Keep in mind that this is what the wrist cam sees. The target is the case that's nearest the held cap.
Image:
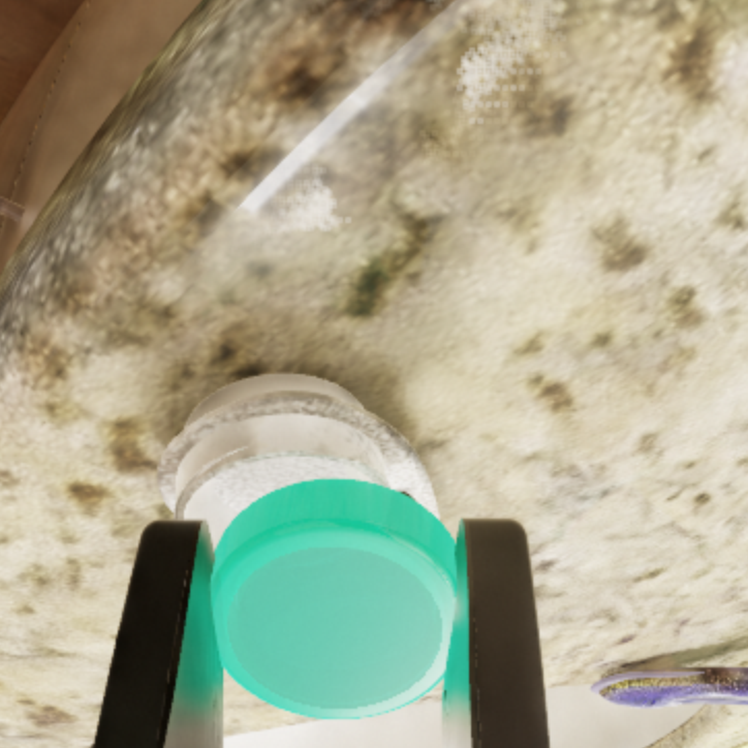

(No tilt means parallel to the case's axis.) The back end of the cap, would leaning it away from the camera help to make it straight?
Yes
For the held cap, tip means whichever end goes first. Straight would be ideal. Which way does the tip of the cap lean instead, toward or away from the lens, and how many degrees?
Away from the lens, 26°
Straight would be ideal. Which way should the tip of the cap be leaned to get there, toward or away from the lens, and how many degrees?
Toward the lens, 26°
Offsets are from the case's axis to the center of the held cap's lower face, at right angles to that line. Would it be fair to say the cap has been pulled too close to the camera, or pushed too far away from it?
pushed
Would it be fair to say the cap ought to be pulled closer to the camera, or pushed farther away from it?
pulled
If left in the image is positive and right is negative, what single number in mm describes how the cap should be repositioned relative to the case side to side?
+5.6 mm
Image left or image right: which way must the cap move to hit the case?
Image left
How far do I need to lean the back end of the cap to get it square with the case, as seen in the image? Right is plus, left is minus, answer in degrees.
8°
